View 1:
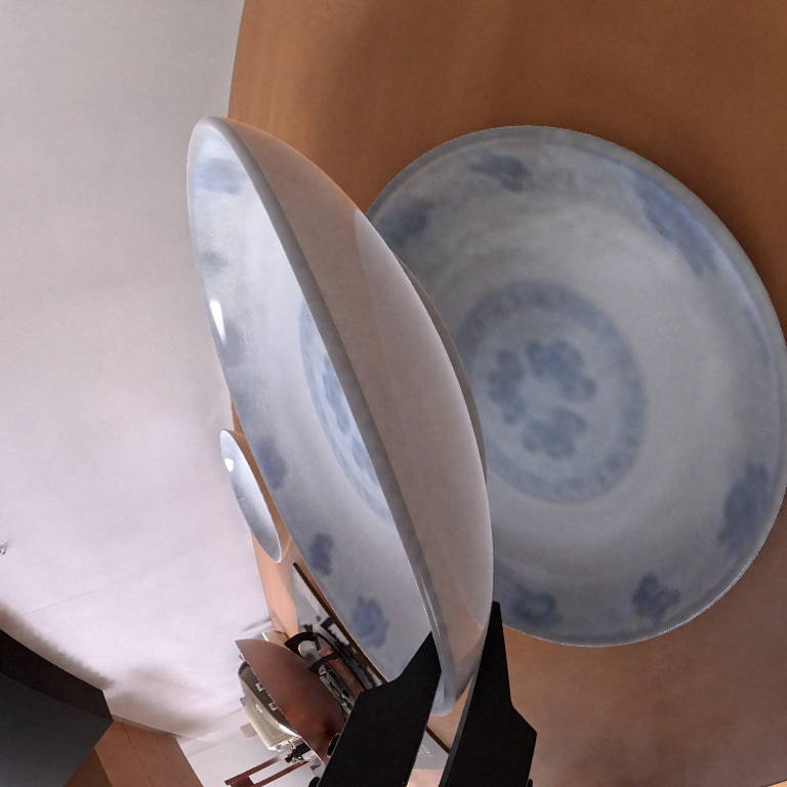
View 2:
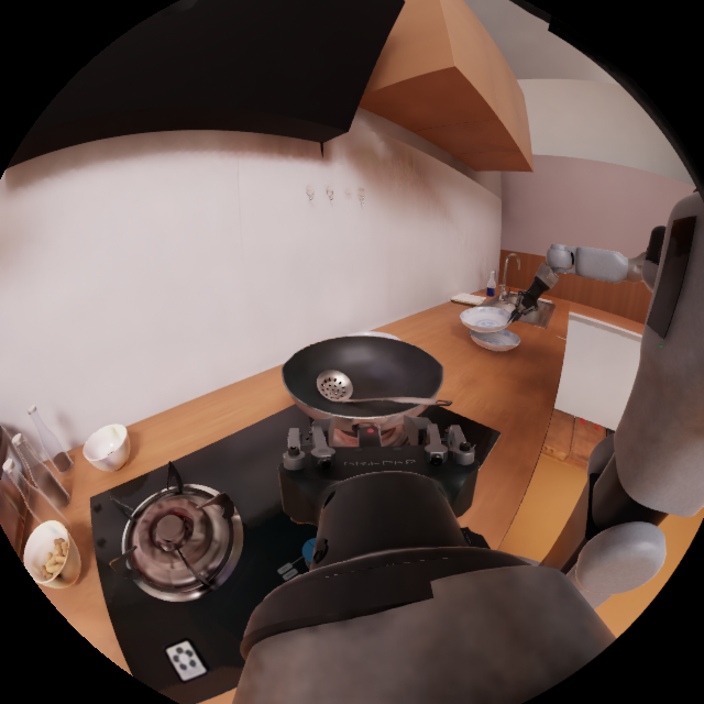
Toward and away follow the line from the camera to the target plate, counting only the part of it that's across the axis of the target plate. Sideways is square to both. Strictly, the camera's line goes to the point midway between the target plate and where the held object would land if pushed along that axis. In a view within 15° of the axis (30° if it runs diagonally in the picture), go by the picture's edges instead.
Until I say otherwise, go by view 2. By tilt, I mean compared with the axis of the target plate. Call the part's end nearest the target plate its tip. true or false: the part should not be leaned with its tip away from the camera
true

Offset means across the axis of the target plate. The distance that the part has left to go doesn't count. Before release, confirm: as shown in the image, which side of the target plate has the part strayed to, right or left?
Left

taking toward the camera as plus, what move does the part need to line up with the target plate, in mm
+5 mm

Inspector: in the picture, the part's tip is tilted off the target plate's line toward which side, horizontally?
Right
